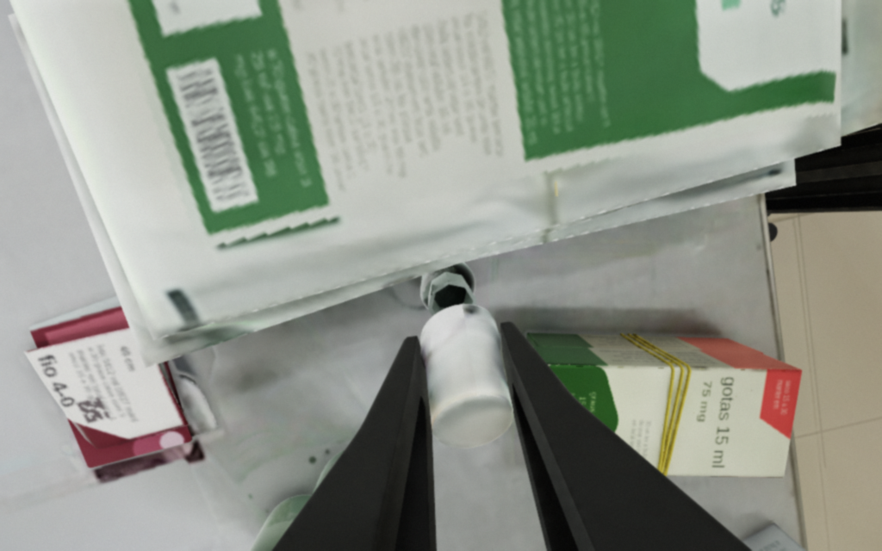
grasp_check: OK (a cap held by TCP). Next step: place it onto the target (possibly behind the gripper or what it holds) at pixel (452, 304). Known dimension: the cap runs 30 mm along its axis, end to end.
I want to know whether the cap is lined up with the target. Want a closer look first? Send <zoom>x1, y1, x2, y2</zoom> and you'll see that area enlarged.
<zoom>360, 200, 600, 440</zoom>
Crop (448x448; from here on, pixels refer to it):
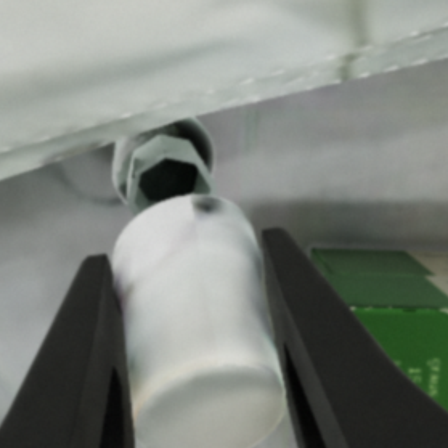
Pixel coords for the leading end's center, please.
[182, 249]
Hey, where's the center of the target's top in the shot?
[172, 195]
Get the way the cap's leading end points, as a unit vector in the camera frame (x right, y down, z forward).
[-0.07, -0.53, 0.84]
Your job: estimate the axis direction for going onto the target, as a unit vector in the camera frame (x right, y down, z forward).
[-0.02, -0.14, 0.99]
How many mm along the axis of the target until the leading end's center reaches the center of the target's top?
Unclear when looking along the axis: about 18 to 32 mm. A look from the side would settle it.
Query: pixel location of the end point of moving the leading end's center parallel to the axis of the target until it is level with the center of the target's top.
[173, 206]
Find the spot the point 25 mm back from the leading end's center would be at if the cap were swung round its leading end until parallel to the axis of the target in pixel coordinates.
[195, 312]
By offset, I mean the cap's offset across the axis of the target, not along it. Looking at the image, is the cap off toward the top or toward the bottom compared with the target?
It's off toward the bottom of the image.
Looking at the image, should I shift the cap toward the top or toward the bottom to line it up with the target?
Shift it toward the top of the image.
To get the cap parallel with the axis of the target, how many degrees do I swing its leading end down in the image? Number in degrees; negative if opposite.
+24
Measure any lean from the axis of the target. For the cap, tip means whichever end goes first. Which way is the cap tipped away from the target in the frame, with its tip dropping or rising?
rising
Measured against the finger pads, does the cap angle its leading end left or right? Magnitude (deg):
left, 2°
